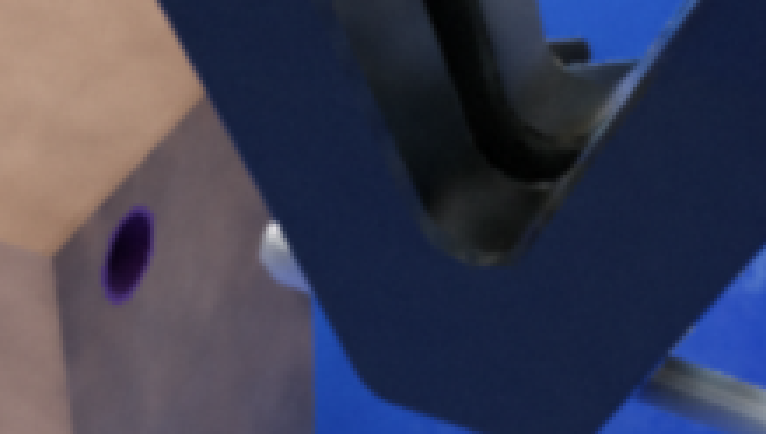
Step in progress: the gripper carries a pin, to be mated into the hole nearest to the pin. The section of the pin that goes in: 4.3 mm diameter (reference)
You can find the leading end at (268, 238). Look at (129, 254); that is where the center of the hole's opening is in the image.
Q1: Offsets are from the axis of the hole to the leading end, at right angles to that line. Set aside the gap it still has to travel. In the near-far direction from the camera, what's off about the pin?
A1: It's too near the camera.
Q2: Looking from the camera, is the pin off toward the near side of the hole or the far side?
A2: Near side
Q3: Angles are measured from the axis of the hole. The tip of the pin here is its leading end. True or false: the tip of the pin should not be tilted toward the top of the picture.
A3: True
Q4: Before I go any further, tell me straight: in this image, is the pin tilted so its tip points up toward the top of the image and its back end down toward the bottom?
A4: Yes
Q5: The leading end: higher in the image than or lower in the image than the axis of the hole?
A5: higher
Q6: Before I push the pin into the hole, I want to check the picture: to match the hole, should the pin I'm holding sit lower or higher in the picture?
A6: lower
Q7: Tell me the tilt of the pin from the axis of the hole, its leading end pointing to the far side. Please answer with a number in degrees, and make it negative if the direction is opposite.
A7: -2
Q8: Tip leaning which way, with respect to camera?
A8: Toward the camera.
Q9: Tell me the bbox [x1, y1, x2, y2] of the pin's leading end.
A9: [250, 204, 284, 273]
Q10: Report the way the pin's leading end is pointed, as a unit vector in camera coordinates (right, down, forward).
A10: [-0.94, -0.34, 0.08]
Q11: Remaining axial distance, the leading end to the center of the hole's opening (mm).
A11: 9.5 mm
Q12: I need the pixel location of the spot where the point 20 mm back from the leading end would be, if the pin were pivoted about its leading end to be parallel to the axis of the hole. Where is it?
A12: (590, 337)
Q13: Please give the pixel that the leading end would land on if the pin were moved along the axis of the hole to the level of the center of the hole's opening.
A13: (119, 193)
